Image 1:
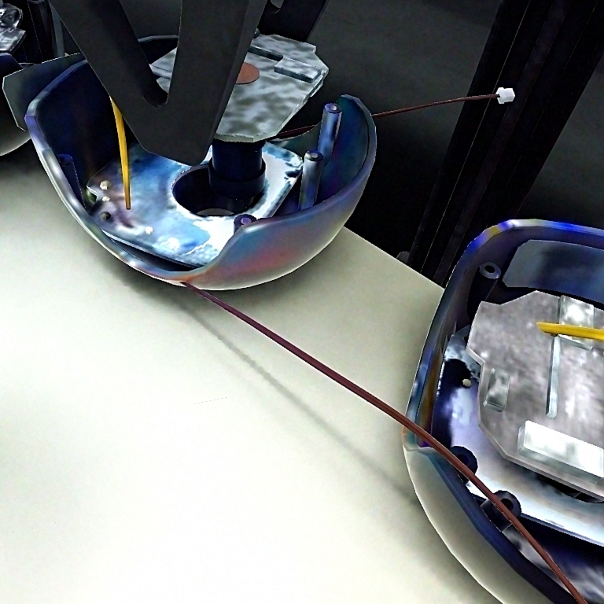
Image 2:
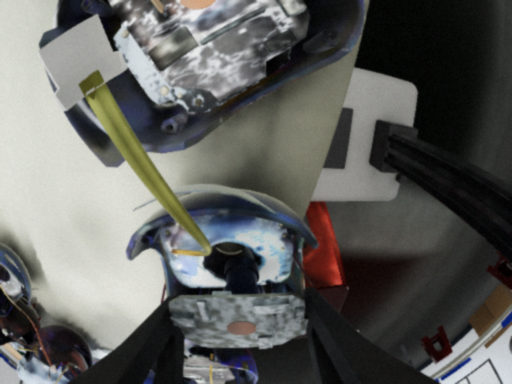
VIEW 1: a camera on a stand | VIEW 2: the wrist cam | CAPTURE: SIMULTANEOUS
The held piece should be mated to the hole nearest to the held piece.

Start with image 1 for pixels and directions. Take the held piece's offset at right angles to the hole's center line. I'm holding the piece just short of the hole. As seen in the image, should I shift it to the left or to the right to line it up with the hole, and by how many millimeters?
To the left, 7 mm

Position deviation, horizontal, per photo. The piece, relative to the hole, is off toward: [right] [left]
Right

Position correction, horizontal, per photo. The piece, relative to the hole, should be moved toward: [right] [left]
Left

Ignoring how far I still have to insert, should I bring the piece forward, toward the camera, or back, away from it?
I should bring it forward.

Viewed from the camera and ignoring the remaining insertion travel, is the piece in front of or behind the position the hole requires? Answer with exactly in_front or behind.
behind
